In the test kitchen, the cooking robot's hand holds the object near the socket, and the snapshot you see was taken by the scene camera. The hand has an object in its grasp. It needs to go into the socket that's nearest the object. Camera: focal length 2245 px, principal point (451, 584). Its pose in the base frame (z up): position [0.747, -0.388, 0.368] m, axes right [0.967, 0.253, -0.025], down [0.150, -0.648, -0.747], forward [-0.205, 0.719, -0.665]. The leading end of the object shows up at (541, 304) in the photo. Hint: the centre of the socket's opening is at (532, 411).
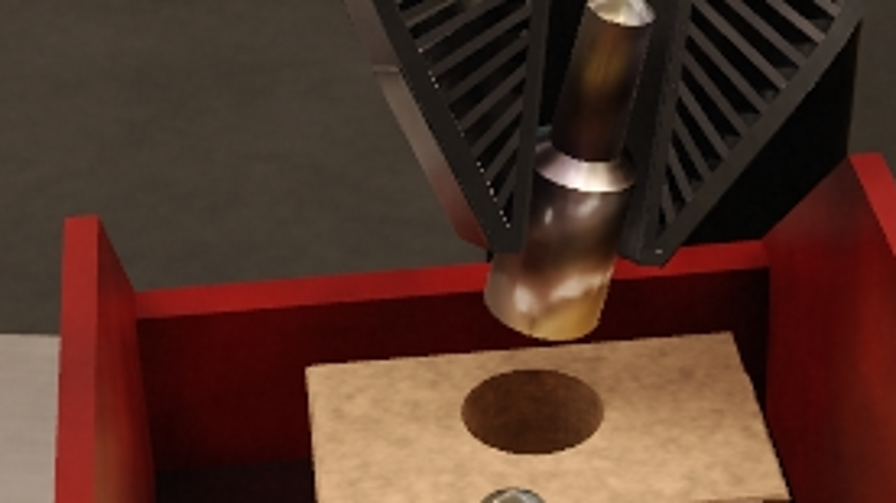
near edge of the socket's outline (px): (532, 455)
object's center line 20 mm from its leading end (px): (577, 169)
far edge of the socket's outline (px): (532, 368)
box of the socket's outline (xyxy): [461, 368, 604, 455]
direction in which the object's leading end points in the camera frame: [-0.19, 0.74, 0.64]
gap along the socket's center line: 12.3 mm
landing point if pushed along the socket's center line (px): (541, 382)
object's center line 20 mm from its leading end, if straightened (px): (542, 167)
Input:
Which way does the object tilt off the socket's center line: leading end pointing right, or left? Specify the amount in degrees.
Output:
13° left
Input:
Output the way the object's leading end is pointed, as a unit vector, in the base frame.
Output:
[-0.21, -0.07, -0.98]
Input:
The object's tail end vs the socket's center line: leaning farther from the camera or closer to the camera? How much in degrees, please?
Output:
1° farther
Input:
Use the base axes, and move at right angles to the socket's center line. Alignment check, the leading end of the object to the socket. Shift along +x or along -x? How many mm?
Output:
0.2 mm +x
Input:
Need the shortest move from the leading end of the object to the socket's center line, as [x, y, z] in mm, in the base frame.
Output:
[0.2, -6.2, 0.0]
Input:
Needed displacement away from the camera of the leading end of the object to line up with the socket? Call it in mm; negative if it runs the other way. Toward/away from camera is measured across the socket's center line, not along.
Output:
-6.1
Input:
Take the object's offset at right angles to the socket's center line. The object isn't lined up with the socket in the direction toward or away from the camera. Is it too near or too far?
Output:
Too far
